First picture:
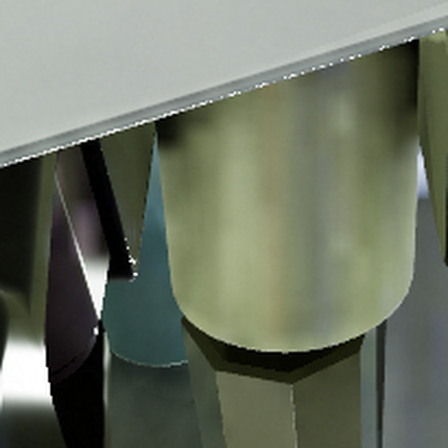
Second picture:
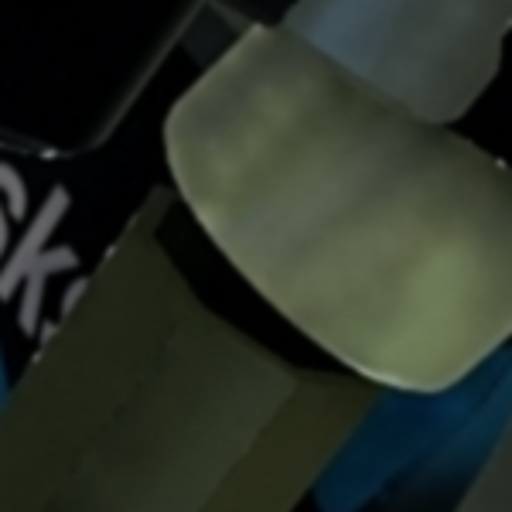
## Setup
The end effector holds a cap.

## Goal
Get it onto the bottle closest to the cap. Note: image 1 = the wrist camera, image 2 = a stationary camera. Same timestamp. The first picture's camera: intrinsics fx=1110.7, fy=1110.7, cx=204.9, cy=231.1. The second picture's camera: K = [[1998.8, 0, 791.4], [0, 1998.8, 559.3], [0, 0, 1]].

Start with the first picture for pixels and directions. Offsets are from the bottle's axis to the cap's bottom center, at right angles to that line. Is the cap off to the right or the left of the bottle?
It's off to the right.

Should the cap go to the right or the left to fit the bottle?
It should go to the left.

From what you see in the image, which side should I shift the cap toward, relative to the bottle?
The left

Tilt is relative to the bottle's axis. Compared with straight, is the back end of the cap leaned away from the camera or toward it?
Away from the camera

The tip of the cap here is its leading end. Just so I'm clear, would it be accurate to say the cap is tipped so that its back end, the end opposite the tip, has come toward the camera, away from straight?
No
